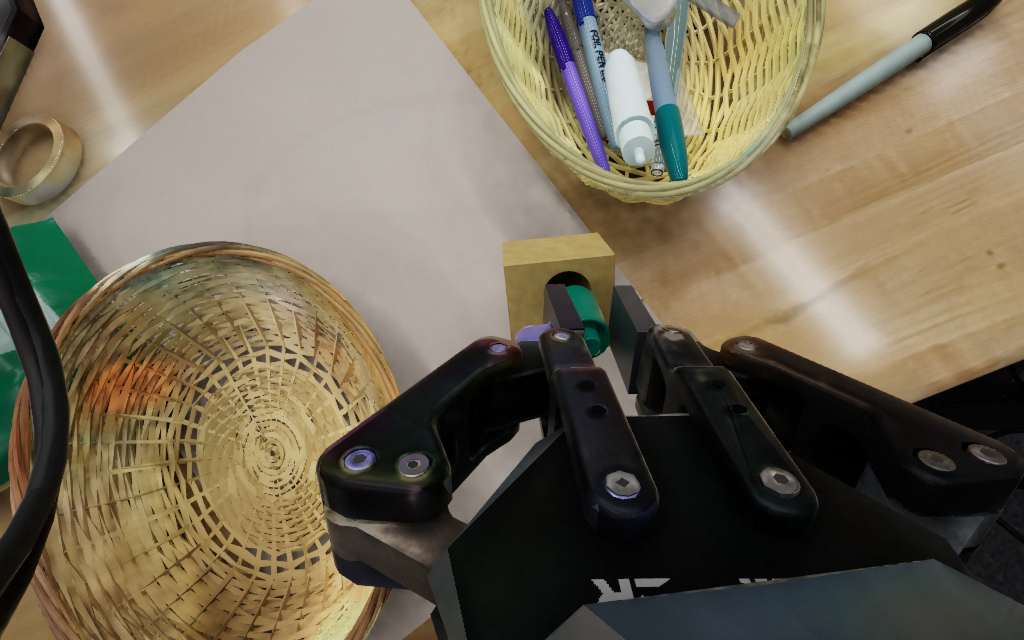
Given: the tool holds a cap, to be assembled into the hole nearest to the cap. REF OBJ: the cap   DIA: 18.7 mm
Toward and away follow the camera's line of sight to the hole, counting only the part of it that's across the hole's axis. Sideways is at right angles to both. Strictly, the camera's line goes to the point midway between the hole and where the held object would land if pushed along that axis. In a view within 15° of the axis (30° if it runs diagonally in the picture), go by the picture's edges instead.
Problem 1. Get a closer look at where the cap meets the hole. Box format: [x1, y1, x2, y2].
[500, 260, 650, 410]
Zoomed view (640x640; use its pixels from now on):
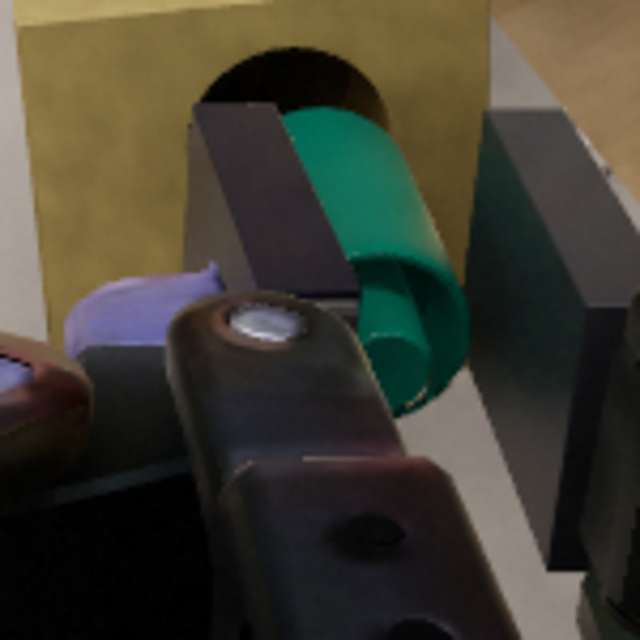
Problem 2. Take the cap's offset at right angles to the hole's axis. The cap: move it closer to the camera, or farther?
Closer
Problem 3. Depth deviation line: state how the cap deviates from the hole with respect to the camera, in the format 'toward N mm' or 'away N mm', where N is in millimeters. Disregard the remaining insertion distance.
away 6.2 mm
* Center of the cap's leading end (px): [314, 199]
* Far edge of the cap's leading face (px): [345, 280]
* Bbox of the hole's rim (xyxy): [185, 47, 391, 239]
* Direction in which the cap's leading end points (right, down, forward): [-0.04, -0.41, 0.91]
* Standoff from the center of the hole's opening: 0.3 mm
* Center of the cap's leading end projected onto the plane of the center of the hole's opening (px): [314, 198]
